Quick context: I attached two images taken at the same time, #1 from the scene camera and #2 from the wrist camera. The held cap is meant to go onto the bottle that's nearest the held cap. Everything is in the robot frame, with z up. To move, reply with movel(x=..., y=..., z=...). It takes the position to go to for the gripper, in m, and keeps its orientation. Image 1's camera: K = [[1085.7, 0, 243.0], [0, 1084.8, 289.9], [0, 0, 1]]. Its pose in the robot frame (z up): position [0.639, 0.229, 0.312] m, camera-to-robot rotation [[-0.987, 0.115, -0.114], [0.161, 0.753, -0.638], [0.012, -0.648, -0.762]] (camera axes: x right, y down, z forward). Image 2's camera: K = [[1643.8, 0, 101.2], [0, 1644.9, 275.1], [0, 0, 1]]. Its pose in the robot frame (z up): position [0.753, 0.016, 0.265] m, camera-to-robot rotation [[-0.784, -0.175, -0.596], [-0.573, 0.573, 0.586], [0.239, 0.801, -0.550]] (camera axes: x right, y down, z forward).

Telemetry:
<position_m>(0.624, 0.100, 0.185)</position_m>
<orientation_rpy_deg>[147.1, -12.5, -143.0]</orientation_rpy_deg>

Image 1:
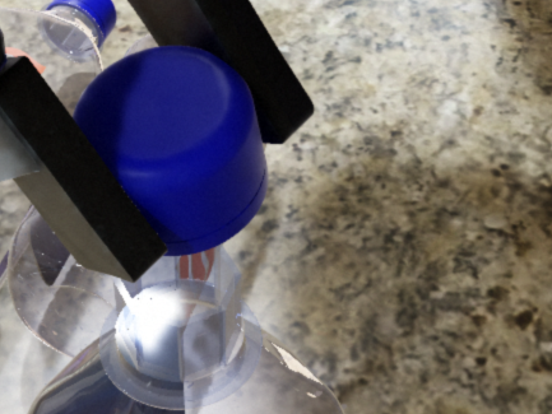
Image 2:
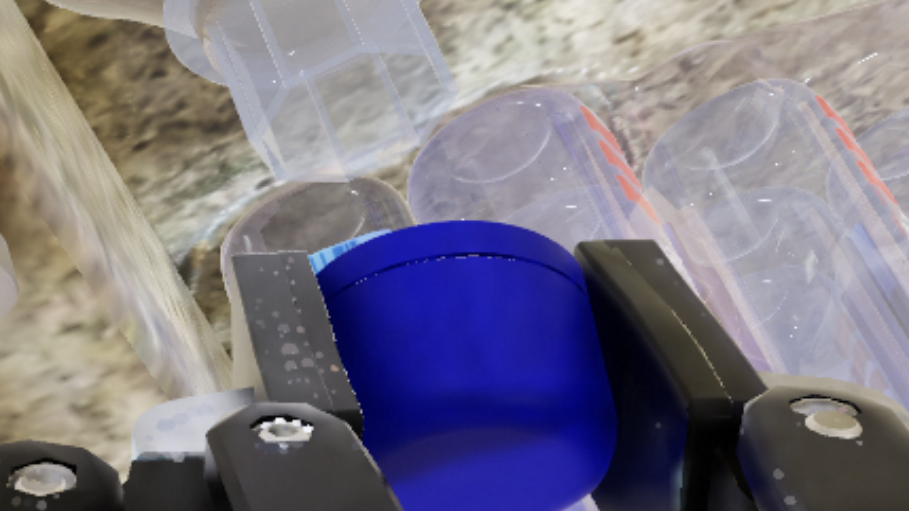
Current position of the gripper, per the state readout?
(0.624, 0.100, 0.185)
